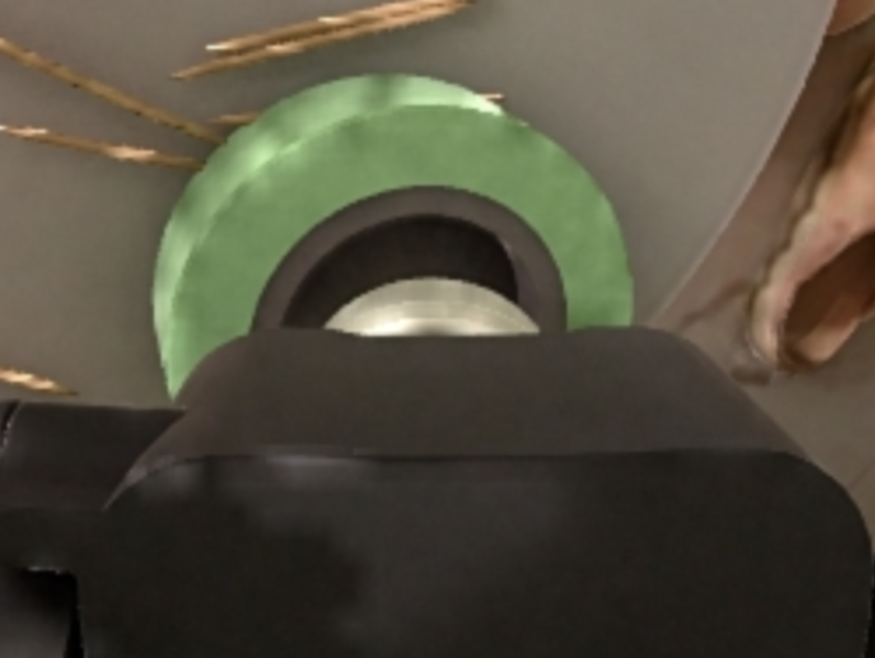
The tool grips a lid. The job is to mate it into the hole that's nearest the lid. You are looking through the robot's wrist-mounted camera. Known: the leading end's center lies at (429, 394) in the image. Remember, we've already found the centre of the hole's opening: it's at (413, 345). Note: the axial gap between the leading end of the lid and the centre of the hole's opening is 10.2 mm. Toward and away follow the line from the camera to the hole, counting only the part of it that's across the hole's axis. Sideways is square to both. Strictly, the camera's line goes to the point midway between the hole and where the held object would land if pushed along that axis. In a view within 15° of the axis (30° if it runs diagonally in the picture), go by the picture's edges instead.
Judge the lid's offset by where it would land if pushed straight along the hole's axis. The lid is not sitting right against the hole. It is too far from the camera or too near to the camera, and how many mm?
Too far from the camera, by 4.5 mm.
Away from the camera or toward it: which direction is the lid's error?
Away from the camera.
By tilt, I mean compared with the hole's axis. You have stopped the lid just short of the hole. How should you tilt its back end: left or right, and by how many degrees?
Right, 15°
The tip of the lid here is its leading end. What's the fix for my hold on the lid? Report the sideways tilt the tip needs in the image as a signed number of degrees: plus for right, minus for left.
-15°
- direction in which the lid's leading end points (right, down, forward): [-0.06, -0.25, 0.97]
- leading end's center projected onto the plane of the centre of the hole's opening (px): (413, 370)
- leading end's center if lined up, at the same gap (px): (430, 368)
